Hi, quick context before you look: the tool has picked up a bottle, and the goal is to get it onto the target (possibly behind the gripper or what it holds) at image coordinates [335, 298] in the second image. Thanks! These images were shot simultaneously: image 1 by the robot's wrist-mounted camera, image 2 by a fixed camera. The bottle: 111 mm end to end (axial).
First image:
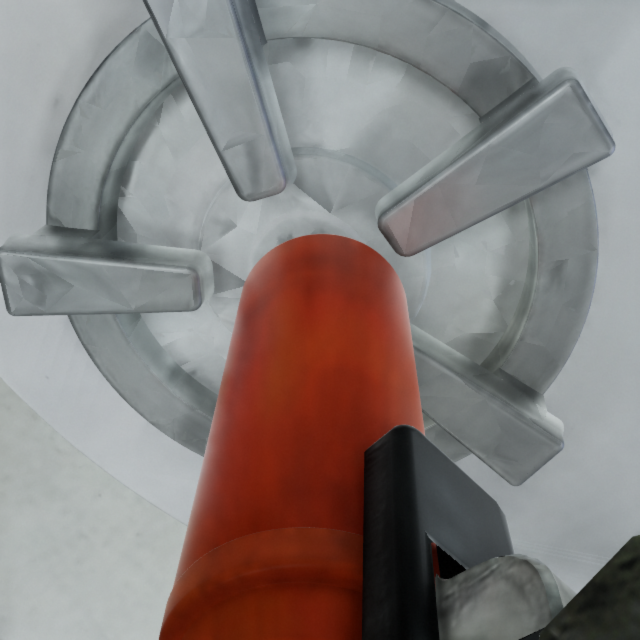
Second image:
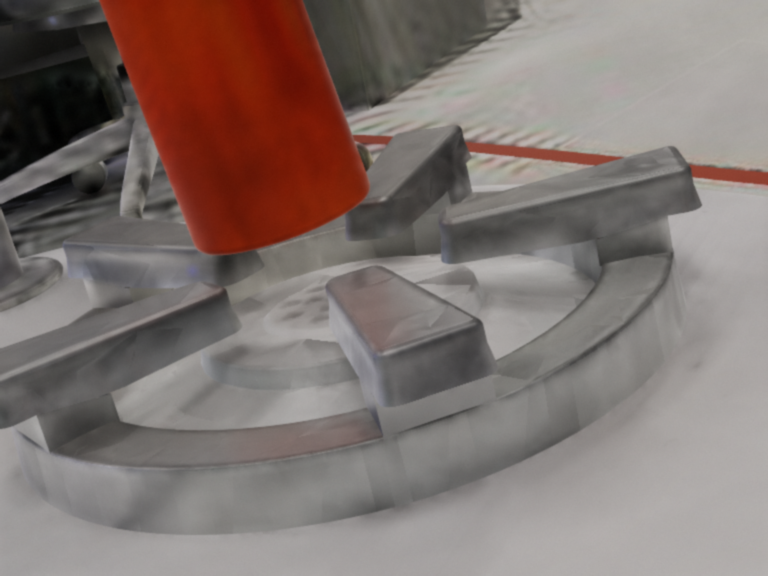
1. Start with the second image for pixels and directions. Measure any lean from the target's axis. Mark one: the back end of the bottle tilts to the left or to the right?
left

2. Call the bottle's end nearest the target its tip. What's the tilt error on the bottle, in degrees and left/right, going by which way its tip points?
5° right

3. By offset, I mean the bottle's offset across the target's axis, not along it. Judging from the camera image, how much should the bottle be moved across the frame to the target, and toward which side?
5.7 mm toward the right

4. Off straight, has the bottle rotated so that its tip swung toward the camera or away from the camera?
Toward the camera

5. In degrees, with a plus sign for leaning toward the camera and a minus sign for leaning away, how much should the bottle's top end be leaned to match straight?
+3°

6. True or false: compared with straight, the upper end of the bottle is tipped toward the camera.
False

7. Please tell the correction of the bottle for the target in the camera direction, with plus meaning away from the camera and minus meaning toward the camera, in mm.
-1.4 mm
